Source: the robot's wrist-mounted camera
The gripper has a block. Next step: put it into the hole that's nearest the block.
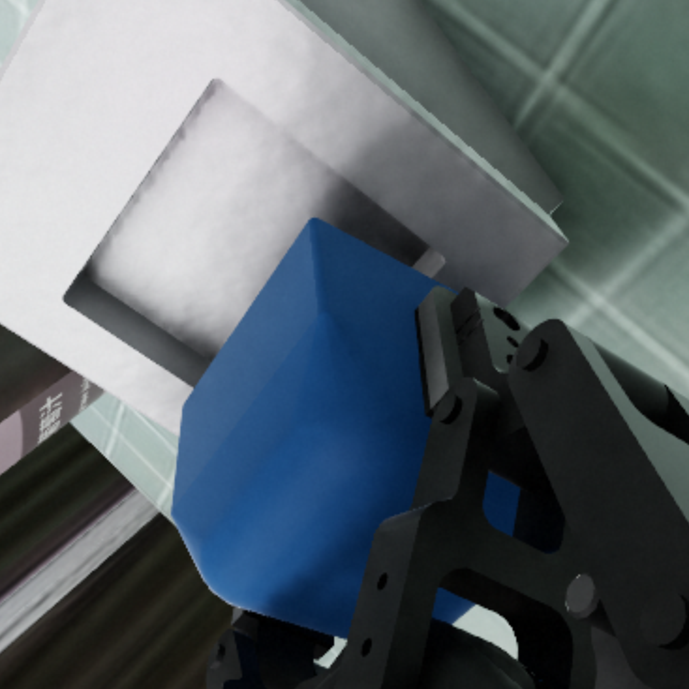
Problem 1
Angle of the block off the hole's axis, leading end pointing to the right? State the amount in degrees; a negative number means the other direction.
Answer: -6.0
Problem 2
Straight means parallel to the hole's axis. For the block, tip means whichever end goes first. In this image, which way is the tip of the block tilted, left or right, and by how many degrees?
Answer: Left, 6.0 degrees
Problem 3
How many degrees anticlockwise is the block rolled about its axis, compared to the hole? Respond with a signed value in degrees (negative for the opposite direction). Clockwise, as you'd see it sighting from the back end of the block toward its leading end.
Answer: 6.2
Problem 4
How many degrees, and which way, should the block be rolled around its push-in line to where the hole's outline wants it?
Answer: 6.2° clockwise.
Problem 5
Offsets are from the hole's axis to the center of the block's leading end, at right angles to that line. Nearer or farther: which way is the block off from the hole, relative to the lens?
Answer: Farther
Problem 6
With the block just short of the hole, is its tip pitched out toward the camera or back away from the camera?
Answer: Out toward the camera
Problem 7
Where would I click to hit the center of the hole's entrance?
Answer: (250, 280)
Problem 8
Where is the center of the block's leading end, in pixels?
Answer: (353, 371)
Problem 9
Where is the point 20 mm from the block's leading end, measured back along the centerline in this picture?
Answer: (361, 427)
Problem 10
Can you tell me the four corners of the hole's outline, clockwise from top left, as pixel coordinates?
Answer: (214, 74), (448, 260), (278, 444), (59, 300)
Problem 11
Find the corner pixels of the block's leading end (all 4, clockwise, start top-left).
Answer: (312, 214), (534, 332), (384, 489), (180, 408)
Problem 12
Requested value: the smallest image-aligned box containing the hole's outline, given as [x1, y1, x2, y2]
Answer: [59, 74, 448, 444]
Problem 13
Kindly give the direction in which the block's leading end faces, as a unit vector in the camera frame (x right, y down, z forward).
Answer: [-0.06, -0.63, 0.78]
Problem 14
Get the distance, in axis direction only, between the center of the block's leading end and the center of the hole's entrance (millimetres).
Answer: 9
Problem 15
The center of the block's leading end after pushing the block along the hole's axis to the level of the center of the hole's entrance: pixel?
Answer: (352, 354)
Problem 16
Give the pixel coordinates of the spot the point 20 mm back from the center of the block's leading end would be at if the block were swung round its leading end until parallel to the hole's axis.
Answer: (354, 414)
